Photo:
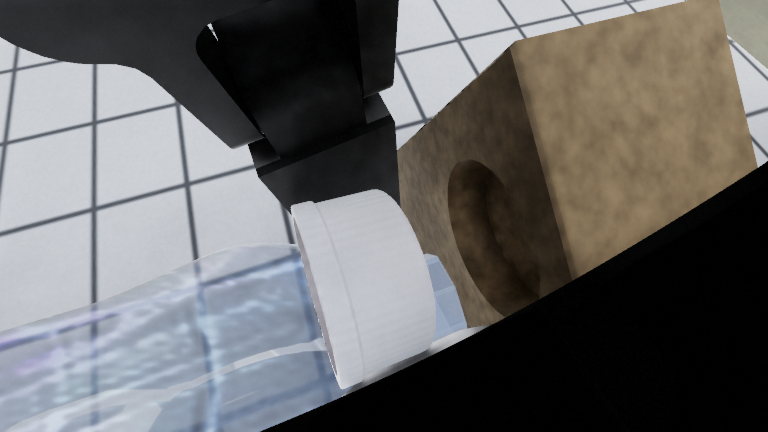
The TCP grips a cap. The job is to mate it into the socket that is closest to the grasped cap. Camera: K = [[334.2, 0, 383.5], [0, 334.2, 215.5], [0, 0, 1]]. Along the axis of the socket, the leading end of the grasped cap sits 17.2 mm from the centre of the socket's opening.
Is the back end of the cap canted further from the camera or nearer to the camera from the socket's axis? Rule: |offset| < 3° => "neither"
nearer
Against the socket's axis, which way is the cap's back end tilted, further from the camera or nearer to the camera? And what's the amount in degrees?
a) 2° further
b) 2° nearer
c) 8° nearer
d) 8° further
c
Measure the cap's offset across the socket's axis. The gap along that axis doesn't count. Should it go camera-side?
Yes.
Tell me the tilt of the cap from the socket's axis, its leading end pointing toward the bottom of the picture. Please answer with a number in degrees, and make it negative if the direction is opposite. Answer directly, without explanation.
1
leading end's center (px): (398, 266)
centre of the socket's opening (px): (484, 240)
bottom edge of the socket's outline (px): (515, 321)
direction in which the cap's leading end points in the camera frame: [0.92, -0.25, 0.29]
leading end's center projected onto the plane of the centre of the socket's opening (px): (479, 239)
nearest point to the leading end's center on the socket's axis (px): (400, 267)
